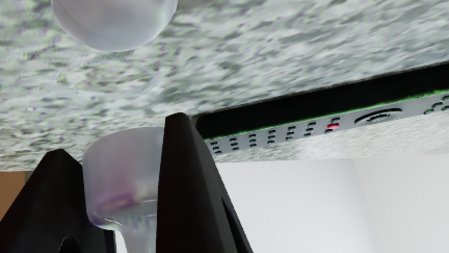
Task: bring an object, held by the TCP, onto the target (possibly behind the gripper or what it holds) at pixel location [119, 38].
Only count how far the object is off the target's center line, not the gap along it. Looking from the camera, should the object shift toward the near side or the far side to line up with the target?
Near side

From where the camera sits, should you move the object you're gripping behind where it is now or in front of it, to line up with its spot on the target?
In front

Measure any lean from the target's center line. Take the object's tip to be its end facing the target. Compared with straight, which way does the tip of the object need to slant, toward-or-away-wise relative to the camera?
Toward the camera

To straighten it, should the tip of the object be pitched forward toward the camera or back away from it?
The tip should be pitched forward toward the camera.

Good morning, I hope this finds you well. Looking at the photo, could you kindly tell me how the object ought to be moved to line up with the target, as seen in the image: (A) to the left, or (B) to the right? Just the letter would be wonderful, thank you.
A

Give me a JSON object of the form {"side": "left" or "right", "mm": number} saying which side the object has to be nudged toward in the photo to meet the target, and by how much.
{"side": "left", "mm": 1}
